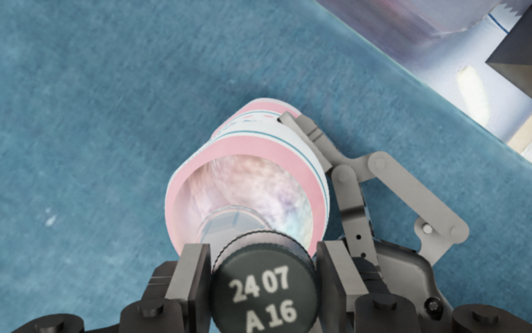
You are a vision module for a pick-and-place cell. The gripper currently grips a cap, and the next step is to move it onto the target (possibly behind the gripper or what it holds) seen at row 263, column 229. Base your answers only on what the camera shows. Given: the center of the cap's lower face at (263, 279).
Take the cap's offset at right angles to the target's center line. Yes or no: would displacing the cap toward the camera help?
Yes
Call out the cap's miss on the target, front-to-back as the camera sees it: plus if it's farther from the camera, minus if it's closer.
+0.7 mm
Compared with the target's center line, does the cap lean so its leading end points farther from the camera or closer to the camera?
Farther
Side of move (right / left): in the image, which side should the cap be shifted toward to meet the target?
Left
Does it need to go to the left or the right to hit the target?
left
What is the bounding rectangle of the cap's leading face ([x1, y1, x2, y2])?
[211, 228, 315, 330]
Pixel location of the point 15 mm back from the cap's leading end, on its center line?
(264, 295)
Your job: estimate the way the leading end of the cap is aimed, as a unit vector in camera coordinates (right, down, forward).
[-0.02, -0.08, 1.00]
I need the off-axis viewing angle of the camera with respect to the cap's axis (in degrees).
17°
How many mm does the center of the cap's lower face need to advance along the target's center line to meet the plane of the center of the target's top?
4.6 mm
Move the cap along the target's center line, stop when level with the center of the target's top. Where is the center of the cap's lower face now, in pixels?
(264, 273)
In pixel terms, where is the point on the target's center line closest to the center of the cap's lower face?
(227, 269)
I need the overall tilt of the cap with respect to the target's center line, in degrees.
9°
